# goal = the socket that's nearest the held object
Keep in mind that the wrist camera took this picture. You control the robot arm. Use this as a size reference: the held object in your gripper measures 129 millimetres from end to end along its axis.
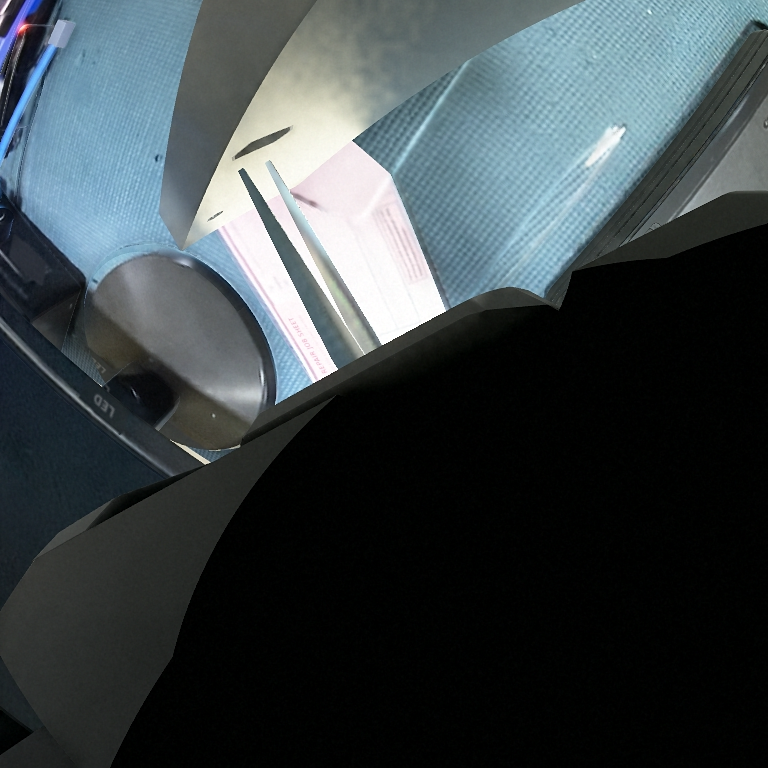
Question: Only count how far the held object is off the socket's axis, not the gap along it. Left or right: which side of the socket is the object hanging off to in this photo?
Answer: left

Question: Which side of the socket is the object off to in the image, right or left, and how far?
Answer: Left, 4.6 mm

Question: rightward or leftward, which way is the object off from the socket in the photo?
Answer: leftward

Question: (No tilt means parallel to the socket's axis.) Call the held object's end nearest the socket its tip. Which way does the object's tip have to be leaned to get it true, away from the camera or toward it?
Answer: Toward

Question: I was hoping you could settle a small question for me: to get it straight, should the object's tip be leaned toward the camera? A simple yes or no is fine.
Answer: Yes

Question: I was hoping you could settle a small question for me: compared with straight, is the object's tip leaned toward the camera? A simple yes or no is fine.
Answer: No
